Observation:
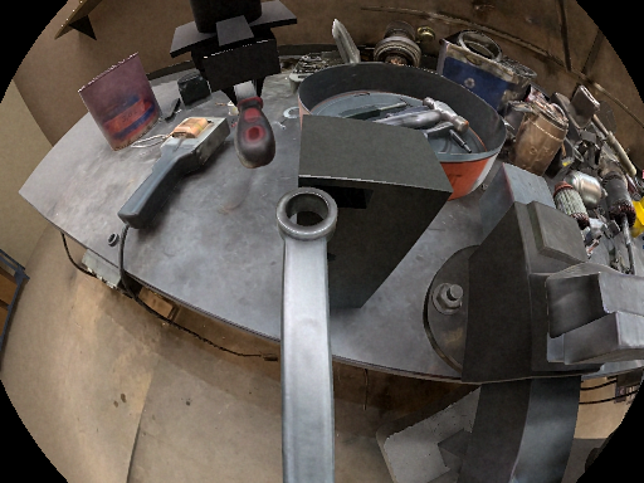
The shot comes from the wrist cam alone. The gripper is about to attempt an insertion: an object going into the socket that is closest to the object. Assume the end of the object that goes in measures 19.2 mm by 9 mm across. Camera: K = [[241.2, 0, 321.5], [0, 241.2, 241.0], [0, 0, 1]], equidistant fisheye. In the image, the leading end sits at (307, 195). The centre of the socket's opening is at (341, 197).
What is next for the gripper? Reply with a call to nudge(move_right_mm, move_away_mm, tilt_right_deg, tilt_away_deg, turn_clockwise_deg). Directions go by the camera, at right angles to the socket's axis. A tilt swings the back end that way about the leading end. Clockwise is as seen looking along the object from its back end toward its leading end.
nudge(12.1, 3.2, 0, 1, 3)
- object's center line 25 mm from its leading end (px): (305, 259)
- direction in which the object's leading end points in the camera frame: [-0.02, -0.84, 0.54]
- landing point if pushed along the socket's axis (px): (307, 193)
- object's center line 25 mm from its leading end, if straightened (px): (306, 260)
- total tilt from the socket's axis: 1°
